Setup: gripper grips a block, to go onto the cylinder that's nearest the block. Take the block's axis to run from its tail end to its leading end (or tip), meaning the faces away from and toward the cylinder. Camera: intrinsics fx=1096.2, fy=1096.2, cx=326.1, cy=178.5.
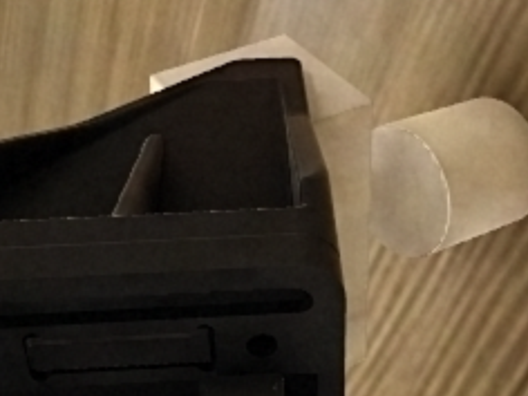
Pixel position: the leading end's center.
(327, 202)

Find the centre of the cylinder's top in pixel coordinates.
(397, 192)

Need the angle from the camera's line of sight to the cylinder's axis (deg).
49°

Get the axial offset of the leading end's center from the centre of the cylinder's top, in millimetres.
20.1 mm

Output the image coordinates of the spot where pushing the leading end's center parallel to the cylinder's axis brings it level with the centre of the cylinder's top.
(400, 178)

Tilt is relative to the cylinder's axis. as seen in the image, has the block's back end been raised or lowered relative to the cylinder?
it's been lowered.

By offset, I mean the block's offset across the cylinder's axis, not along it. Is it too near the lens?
Yes

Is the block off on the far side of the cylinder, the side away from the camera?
No

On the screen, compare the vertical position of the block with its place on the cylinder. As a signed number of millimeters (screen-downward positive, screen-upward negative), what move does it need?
+2.6 mm

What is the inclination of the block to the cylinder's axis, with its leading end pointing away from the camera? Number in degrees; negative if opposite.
-12

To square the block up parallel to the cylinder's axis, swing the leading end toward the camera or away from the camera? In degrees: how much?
Away, 12°
